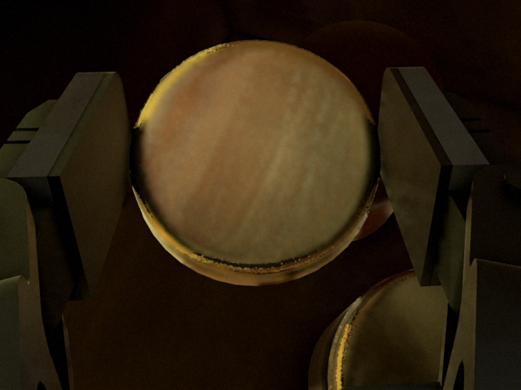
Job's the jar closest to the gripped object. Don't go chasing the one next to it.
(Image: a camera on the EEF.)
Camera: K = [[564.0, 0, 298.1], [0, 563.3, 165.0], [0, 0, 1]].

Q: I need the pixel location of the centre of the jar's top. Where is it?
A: [363, 88]
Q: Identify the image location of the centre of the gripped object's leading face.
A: [257, 164]
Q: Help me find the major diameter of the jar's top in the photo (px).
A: 165 px
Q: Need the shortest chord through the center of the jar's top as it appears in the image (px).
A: 142 px
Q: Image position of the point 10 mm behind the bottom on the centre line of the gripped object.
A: [256, 147]
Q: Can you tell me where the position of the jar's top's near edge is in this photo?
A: [350, 163]
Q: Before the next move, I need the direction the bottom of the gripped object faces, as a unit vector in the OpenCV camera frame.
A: [-0.05, 0.34, 0.94]
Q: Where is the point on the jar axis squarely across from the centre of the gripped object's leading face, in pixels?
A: [376, 50]
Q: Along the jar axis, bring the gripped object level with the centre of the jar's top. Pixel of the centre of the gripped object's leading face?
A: [257, 192]
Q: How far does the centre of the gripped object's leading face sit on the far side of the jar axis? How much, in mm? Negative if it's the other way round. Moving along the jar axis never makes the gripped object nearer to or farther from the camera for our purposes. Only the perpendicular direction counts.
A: -34.2
